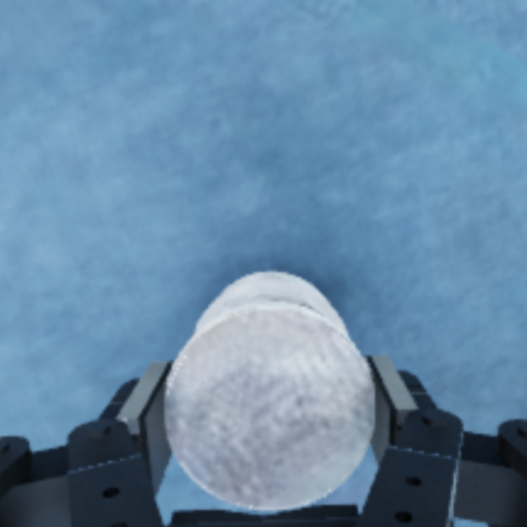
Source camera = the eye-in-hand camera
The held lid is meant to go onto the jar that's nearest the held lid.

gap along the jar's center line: 21 mm
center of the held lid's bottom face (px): (271, 398)
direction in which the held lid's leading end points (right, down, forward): [-0.04, -0.17, 0.98]
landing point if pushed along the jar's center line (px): (271, 368)
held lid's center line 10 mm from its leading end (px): (270, 411)
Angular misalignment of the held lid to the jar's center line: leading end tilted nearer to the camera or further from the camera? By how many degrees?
8° further
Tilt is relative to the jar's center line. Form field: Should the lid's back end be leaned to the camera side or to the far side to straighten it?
The back end should be leaned 8° to the far side.
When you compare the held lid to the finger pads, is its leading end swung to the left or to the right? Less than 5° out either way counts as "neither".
neither
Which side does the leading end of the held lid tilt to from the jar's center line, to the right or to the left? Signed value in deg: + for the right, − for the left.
1
